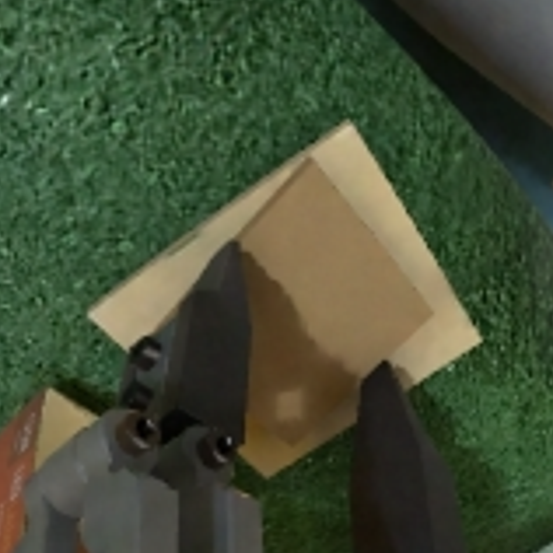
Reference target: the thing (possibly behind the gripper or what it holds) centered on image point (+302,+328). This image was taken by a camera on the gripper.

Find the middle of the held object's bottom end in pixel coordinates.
(297, 313)
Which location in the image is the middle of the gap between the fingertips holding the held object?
(306, 303)
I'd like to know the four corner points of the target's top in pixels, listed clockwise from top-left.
(84, 315), (350, 122), (489, 339), (267, 479)
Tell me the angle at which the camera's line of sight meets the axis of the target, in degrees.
35 degrees
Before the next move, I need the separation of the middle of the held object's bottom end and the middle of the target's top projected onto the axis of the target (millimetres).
1.7 mm
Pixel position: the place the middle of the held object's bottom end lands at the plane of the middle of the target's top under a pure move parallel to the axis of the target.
(296, 309)
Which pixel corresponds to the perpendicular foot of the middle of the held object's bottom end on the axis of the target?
(303, 332)
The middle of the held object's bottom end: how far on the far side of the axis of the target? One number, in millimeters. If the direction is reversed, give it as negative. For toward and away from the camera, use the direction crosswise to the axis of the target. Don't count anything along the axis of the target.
-5.8
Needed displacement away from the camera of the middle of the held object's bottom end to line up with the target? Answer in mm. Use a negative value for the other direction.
+5.8
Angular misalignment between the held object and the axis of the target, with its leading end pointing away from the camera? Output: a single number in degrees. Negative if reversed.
+2
